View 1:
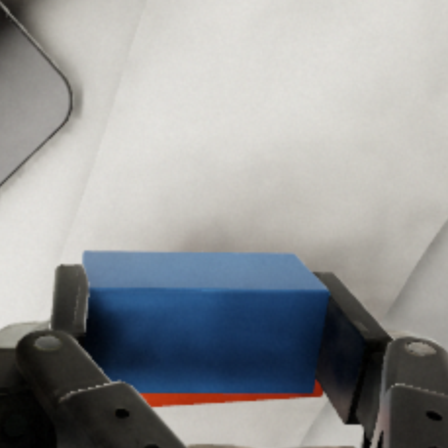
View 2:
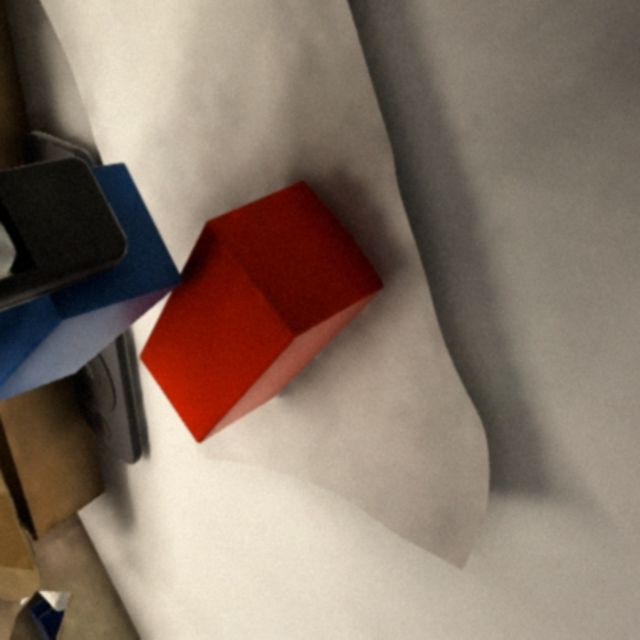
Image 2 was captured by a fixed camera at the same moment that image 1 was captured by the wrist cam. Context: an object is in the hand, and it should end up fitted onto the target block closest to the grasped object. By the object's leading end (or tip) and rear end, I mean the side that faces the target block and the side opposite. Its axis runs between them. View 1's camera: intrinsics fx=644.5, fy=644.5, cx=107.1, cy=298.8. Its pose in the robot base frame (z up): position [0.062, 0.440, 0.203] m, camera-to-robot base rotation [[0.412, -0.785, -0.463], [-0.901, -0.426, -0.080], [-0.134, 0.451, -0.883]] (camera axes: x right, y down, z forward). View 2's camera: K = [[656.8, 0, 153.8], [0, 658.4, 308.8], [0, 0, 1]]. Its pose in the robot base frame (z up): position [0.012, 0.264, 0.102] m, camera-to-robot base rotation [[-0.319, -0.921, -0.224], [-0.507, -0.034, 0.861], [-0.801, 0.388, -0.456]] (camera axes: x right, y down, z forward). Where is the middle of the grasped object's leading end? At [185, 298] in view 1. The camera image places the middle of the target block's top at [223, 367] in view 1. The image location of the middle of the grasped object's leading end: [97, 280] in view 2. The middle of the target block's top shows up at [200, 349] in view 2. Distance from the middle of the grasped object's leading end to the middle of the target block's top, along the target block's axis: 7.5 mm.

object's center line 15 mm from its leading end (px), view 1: [194, 320]
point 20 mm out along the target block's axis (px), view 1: [224, 405]
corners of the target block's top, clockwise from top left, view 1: [121, 335], [322, 318], [325, 398], [135, 410]
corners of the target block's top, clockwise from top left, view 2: [204, 218], [297, 337], [197, 446], [136, 356]
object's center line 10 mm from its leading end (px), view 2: [61, 291]
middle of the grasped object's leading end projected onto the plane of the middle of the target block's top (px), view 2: [123, 269]
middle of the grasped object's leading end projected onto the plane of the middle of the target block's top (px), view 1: [186, 287]

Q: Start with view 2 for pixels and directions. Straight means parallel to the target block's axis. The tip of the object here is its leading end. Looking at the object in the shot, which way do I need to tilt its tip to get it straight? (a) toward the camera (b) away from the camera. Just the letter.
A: a

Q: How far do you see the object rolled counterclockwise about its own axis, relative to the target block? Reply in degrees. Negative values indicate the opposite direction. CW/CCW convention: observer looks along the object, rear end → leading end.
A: -11

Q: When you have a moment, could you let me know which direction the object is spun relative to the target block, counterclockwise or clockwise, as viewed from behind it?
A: Clockwise

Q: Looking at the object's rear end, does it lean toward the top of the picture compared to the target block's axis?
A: yes

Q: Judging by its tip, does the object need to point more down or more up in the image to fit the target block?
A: up

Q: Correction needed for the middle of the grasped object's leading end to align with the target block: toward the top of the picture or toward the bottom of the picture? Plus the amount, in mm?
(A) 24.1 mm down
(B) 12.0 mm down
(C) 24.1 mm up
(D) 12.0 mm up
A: A

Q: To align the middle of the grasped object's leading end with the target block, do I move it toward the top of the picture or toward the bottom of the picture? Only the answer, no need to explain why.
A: down

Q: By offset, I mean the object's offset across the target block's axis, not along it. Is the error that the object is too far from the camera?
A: Yes

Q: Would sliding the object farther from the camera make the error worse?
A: Yes

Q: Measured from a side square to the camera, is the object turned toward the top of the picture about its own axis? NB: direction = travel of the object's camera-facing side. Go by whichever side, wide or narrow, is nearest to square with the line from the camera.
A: yes

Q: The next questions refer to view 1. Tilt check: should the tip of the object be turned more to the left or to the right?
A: right
